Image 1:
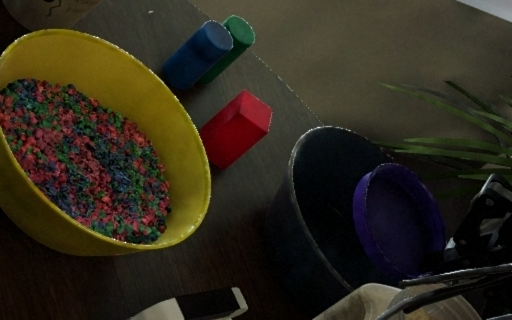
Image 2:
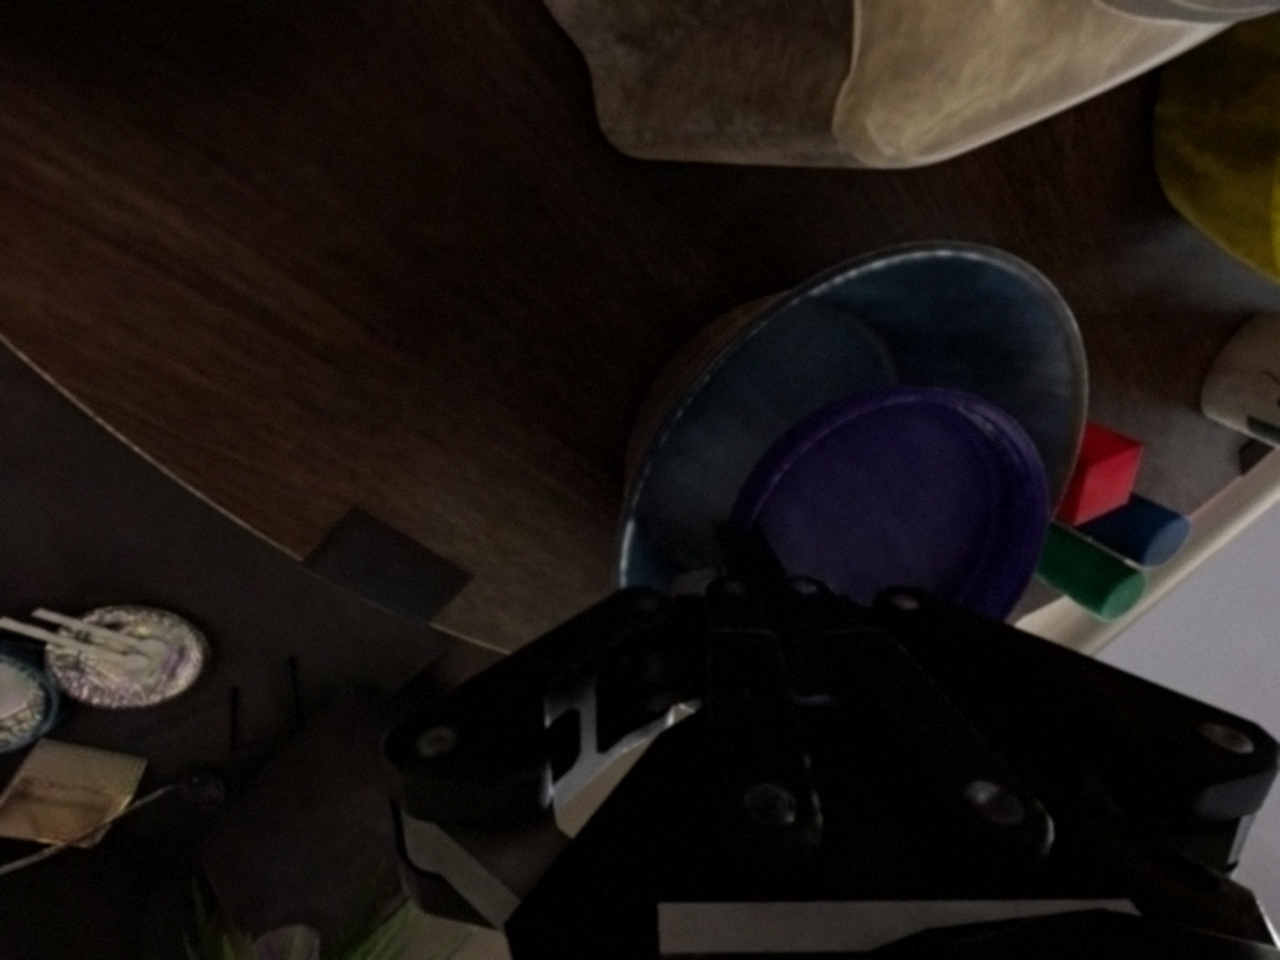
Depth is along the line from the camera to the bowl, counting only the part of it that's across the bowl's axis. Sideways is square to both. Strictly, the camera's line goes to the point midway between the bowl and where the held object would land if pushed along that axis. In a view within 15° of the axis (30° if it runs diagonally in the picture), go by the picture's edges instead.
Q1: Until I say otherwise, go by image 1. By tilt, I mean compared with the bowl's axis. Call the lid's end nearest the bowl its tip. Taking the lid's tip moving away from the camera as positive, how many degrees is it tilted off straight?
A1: 5°
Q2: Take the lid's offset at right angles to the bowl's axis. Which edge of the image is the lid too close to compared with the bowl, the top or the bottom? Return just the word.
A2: bottom
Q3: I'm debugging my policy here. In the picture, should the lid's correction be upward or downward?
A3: Upward
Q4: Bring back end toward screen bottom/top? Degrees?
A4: Toward screen top, 11°
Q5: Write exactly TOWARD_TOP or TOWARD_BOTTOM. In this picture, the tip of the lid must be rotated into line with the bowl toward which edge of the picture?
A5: TOWARD_BOTTOM
